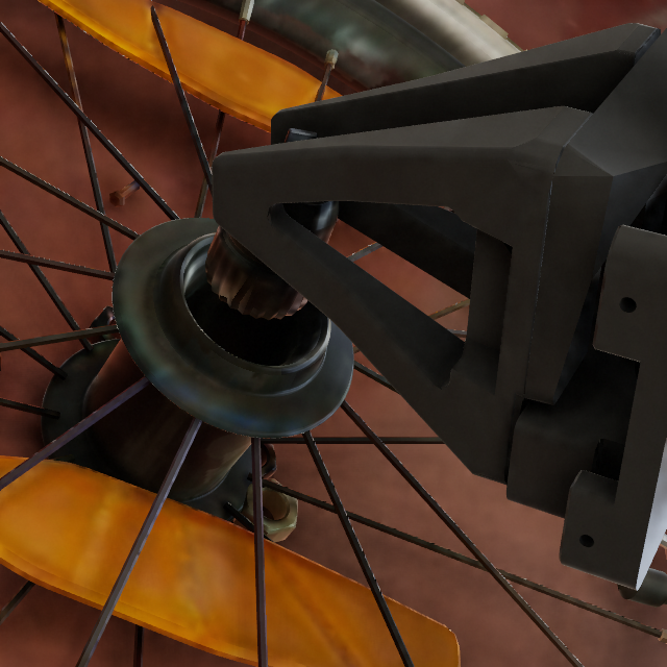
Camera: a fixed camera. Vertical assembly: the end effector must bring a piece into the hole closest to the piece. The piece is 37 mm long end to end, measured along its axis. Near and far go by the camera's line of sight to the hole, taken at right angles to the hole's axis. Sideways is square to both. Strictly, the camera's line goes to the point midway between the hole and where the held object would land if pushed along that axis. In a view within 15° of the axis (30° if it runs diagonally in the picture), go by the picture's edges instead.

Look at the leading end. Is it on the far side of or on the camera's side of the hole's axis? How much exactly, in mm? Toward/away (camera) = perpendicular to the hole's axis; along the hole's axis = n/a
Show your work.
Leading end at (254, 285), hole at (255, 299)
Gap along the axis ≈ 6.1 mm
Pushed straight in, it lands at (243, 301)
Its miss has a component of 8.6 px towards the camera
Scale that way ≈ 3.22 px/mm
Offset = 8.6 / 3.22 = 2.7 mm
Answer: camera's side, 2.7 mm

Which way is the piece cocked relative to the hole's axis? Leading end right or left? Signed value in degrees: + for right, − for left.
11

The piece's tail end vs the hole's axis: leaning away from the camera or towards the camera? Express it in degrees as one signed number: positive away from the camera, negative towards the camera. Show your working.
If it were straight, the piece would be seen about 46° from end-on
It's seen about 50° from end-on
Its tail end leans 50 - 46 = 4° away from the camera, so its leading end points towards the camera
Answer: 4

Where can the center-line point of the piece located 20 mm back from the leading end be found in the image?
(282, 216)

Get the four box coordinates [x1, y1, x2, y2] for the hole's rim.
[183, 237, 324, 364]

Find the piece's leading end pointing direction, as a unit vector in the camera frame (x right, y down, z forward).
[-0.32, 0.69, 0.65]

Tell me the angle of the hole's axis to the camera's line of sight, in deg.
45 degrees

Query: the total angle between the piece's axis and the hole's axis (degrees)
12 degrees
